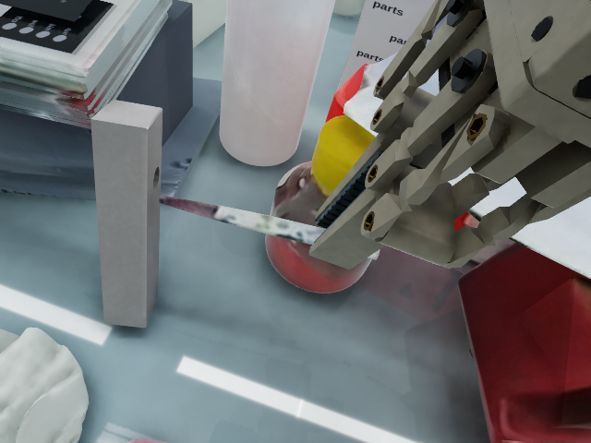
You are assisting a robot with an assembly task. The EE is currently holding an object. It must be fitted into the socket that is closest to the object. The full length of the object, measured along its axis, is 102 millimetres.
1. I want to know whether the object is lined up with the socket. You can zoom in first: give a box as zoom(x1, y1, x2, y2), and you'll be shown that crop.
zoom(130, 150, 230, 250)
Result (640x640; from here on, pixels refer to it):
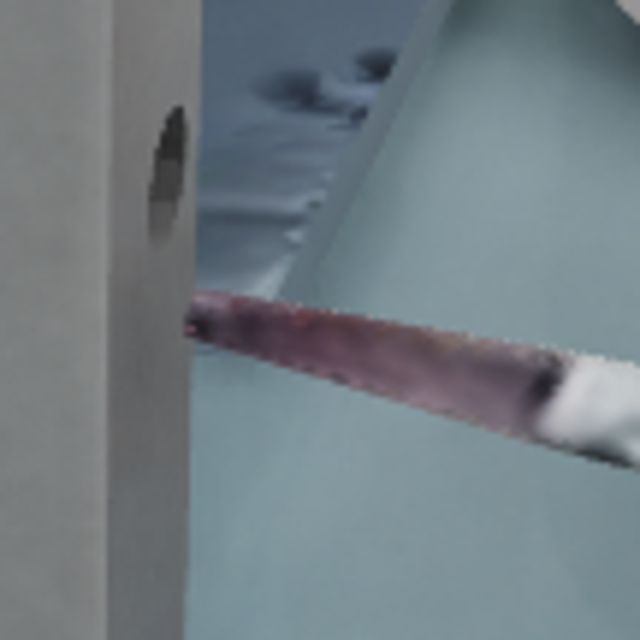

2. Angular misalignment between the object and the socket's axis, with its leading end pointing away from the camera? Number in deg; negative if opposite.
4

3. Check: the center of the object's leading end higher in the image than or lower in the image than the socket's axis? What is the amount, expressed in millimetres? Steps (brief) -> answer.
Leading end at [194, 312], socket at [167, 180]
Gap along the axis ≈ 3.5 mm
Pushed straight in, it lands at [142, 305]
Its miss has a component of 126.7 px down in the image
Scale that way ≈ 14.21 px/mm
Offset = 126.7 / 14.21 = 8.9 mm
=> Lower, 8.9 mm

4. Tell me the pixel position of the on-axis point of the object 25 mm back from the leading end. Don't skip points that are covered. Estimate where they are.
[543, 396]

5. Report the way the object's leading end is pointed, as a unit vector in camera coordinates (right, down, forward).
[-0.97, -0.23, -0.05]

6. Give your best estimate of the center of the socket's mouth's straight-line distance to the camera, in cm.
20.3 cm

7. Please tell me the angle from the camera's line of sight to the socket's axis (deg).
78°

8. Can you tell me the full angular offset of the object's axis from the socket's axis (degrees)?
7°
